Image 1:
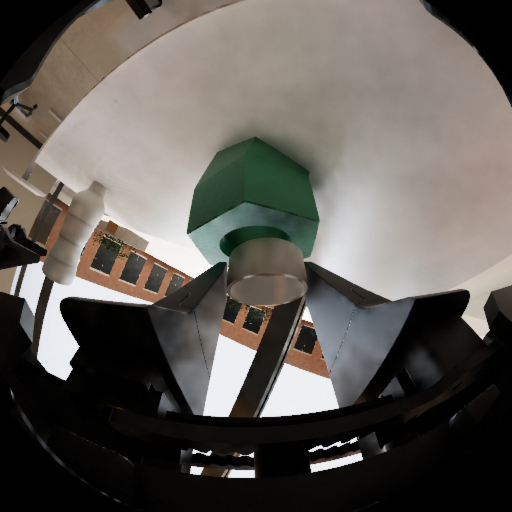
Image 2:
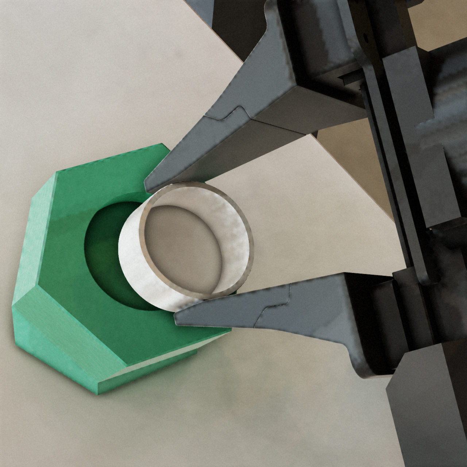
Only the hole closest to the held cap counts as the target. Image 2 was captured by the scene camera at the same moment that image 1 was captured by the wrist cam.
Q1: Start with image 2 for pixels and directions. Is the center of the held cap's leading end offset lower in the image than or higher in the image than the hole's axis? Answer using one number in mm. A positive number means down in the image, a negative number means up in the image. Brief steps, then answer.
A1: Leading end at [171, 257], hole at [145, 251]
Gap along the axis ≈ 9.4 mm
Pushed straight in, it lands at [161, 264]
Its miss has a component of 11.3 px down in the image
Scale that way ≈ 2.99 px/mm
Offset = 11.3 / 2.99 = 3.8 mm
So: 3.8

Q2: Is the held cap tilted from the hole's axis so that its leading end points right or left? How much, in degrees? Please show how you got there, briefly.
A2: Leading end at [171, 257]
10 mm back along its center line: [184, 248]
If it were straight, that would be at [181, 250]
The difference has a component of 3.0 px right
At about 3.03 px/mm, that's 3.0 / 3.03 = 1.0 mm
Its rear end leans asin(1.0 / 10) = 6° that way, so its leading end points left
So: 6° left

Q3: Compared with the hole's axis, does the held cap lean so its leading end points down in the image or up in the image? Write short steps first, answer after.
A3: Leading end at [171, 257]
10 mm back along its center line: [184, 248]
If it were straight, that would be at [181, 250]
The difference has a component of 1.7 px up in the image
At about 3.09 px/mm, that's 1.7 / 3.09 = 0.6 mm
Its rear end leans asin(0.6 / 10) = 3° that way, so its leading end points down in the image
So: down

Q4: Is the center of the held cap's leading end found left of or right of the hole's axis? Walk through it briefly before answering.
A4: Leading end at [171, 257], hole at [145, 251]
Gap along the axis ≈ 9.4 mm
Pushed straight in, it lands at [161, 264]
Its miss has a component of 16.7 px right
Scale that way ≈ 2.94 px/mm
Offset = 16.7 / 2.94 = 5.7 mm
So: right
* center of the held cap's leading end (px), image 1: [266, 258]
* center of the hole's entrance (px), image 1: [255, 246]
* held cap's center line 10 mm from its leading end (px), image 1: [266, 275]
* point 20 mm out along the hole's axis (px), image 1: [256, 280]
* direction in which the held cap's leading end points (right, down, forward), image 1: [0.00, -0.84, 0.54]
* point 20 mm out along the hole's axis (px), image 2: [165, 236]
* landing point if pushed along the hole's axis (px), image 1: [265, 242]

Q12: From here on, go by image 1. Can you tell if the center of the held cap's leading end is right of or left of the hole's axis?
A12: right
